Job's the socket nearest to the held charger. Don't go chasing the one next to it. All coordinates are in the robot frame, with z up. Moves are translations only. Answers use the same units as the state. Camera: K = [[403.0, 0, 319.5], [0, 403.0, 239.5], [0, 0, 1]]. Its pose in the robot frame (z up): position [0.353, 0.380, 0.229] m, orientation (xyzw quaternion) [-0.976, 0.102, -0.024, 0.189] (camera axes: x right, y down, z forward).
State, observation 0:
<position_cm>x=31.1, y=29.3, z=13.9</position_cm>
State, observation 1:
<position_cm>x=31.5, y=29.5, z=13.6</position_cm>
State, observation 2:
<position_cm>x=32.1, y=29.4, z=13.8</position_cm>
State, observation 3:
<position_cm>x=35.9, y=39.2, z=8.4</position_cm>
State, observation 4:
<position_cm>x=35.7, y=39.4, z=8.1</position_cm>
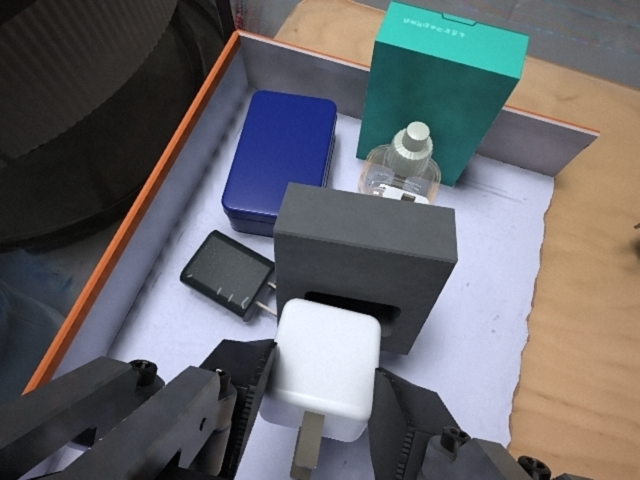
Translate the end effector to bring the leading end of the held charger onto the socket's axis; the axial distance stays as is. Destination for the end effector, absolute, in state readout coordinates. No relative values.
x=36.3, y=39.0, z=7.6
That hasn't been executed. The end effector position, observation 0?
x=31.1, y=29.3, z=13.9
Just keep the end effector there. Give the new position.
x=35.7, y=39.4, z=8.1
